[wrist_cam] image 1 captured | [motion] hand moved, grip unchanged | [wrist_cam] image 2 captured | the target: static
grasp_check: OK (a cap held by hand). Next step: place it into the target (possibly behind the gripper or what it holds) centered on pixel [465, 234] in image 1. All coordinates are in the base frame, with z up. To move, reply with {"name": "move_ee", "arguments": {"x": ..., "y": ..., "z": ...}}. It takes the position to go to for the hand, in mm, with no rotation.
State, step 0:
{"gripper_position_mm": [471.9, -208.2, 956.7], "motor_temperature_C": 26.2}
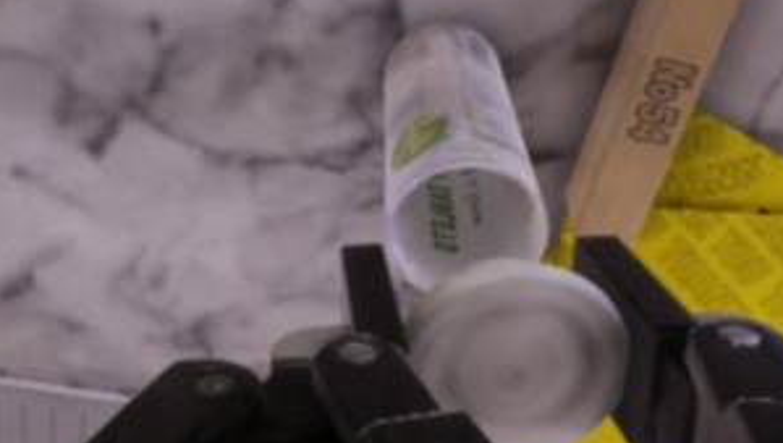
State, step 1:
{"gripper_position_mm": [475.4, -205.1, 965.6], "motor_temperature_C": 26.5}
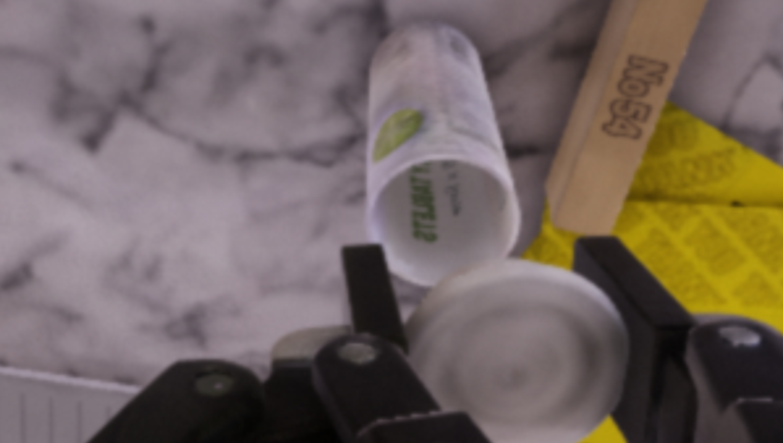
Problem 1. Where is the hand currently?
[475.4, -205.1, 965.6]
